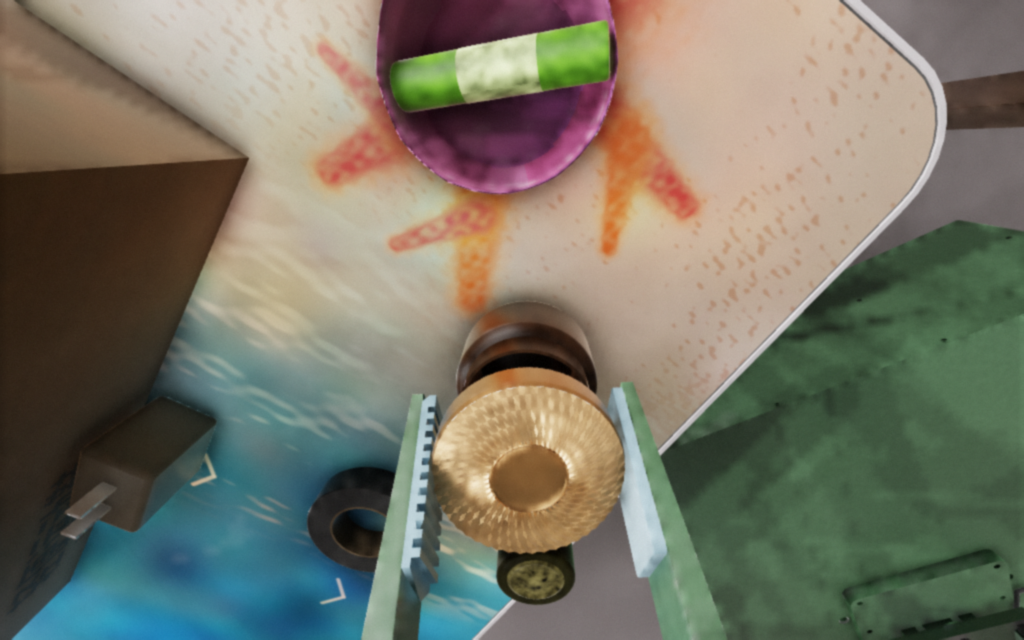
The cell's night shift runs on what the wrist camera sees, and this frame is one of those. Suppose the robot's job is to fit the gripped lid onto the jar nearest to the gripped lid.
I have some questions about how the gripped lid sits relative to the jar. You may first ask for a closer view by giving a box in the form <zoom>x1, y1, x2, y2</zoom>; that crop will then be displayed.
<zoom>420, 300, 690, 570</zoom>
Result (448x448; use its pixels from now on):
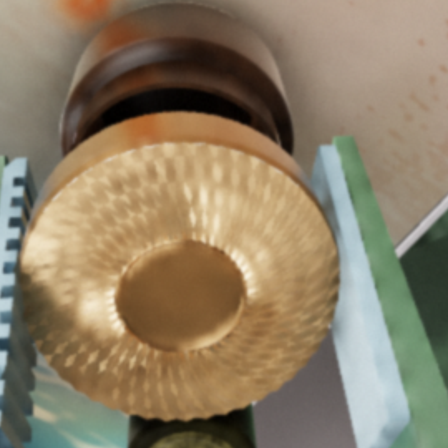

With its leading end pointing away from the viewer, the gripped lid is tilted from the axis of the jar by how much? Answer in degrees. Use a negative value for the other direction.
7

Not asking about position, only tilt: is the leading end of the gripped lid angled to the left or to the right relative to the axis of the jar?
left

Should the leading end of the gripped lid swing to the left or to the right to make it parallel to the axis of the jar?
right
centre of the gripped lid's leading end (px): (176,249)
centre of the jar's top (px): (175,179)
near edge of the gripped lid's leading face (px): (176,110)
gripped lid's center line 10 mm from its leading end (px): (179,283)
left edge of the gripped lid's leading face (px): (26,251)
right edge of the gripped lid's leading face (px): (325,247)
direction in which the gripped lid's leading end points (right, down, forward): [-0.02, -0.27, 0.96]
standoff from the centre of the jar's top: 22.2 mm
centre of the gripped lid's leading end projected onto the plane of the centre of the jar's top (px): (177,179)
